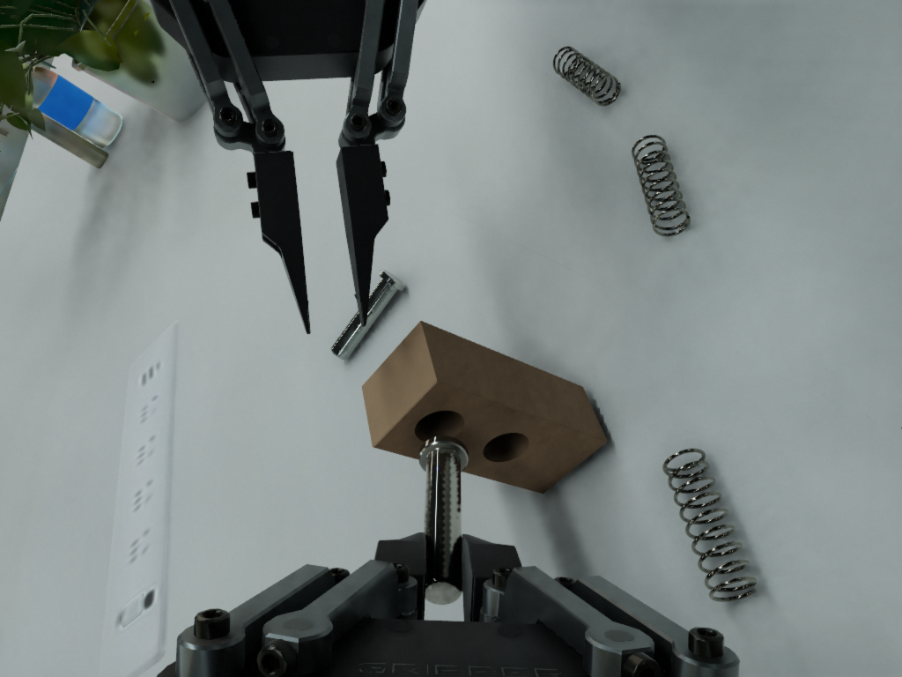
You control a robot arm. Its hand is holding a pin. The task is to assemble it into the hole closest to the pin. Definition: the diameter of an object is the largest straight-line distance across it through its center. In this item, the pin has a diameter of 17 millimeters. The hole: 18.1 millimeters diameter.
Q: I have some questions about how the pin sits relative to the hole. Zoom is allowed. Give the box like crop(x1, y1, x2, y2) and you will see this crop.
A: crop(330, 330, 650, 650)
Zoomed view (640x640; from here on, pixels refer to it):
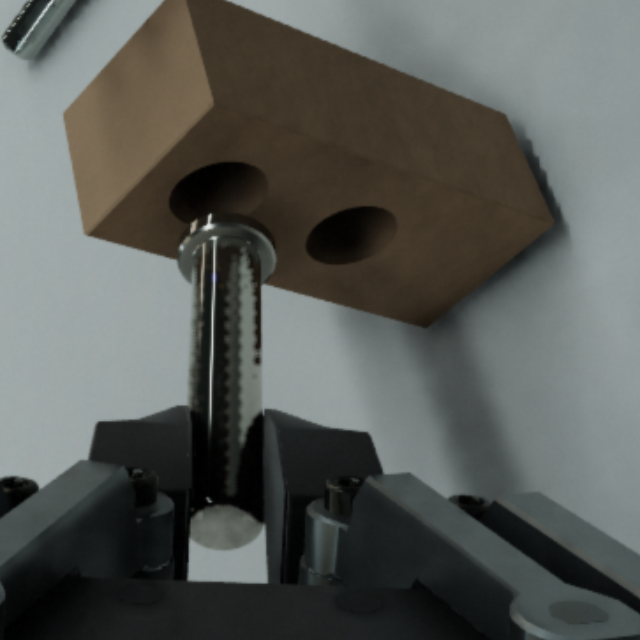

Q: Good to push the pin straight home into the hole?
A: No. Tilt the pin's rear end 10 deg right and 15 deg away from the camera, pivoting on its leading end. Shift the pin 1.0 mm right and 1.8 mm towards the camera. Then slide it straight in.

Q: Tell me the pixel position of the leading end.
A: [226, 247]

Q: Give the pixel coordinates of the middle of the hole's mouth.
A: [218, 194]

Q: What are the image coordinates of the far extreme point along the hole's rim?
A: [226, 223]

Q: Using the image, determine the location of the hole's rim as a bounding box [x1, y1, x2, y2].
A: [168, 161, 268, 226]

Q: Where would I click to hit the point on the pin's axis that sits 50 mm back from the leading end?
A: [223, 480]

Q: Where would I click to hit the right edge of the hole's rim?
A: [268, 181]

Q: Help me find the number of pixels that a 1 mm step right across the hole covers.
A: 5.6

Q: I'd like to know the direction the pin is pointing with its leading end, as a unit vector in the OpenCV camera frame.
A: [0.00, -0.55, 0.84]

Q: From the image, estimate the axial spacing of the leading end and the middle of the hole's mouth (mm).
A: 10.1 mm

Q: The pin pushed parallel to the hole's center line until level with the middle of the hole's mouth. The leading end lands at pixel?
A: [214, 202]

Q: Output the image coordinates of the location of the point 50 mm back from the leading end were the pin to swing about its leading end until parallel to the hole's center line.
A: [295, 516]
